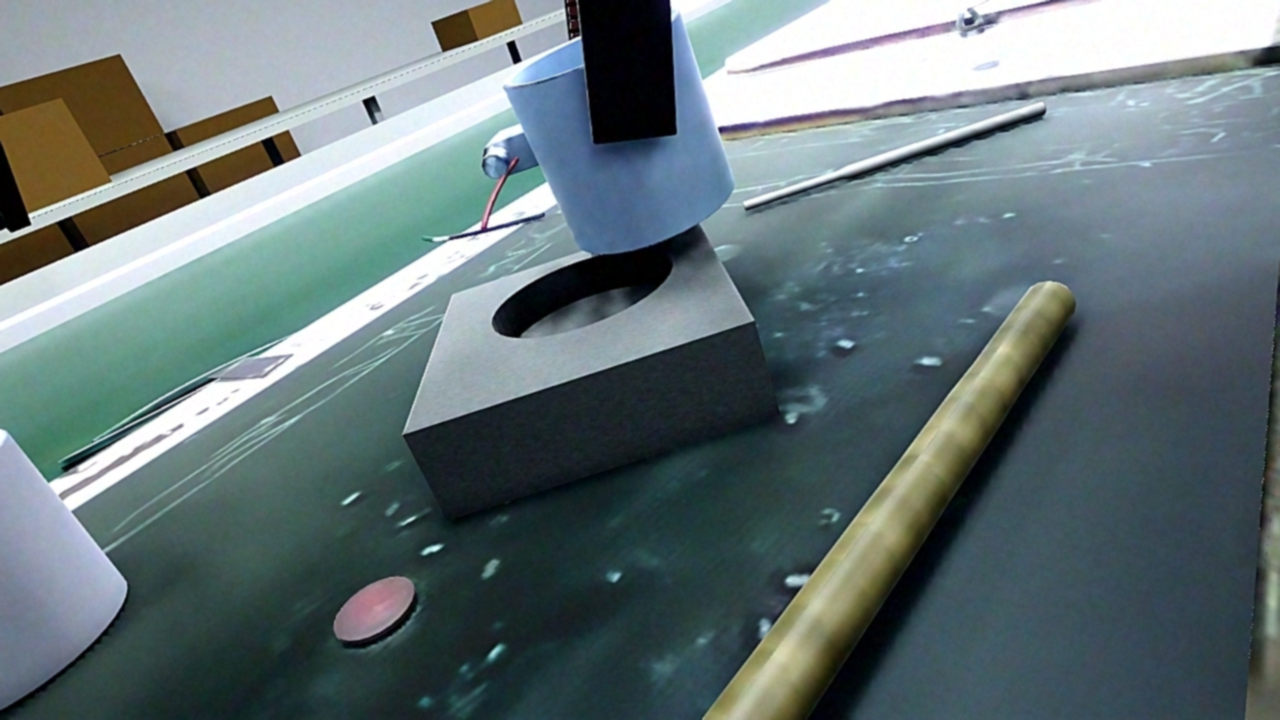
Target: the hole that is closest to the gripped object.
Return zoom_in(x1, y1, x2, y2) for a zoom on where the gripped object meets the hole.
zoom_in(300, 0, 930, 630)
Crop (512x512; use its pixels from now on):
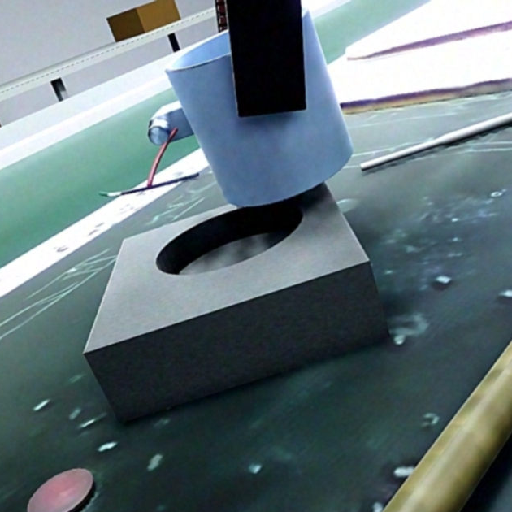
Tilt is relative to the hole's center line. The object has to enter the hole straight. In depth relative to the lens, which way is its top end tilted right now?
Toward the lens
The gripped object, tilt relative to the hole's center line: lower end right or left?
Right
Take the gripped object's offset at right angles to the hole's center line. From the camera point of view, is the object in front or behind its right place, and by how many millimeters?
Behind, 18.1 mm
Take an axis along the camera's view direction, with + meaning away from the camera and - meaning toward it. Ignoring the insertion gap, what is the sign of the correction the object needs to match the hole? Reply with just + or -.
-
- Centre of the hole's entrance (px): (228, 236)
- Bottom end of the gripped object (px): (287, 171)
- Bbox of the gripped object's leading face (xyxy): [224, 138, 353, 207]
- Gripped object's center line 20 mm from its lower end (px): (269, 126)
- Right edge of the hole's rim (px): (302, 210)
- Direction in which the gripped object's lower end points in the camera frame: [0.36, 0.80, 0.49]
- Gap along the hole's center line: 11.7 mm
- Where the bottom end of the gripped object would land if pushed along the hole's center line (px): (295, 197)
